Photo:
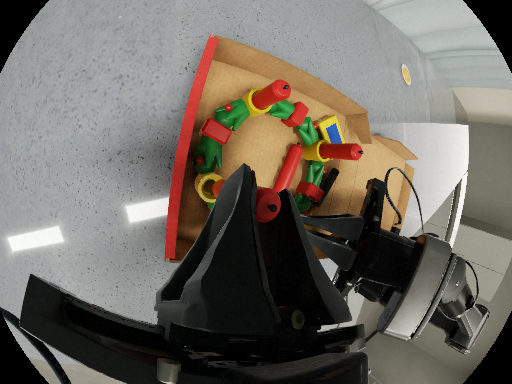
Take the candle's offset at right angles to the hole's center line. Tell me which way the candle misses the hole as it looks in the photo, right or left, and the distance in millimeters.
Right, 5 millimeters

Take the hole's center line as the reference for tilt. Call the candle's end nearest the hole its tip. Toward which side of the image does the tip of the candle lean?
Left

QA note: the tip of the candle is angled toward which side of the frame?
Left

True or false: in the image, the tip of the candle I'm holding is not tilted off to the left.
False

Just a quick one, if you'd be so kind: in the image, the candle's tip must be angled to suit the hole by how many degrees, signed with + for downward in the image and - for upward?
-3°
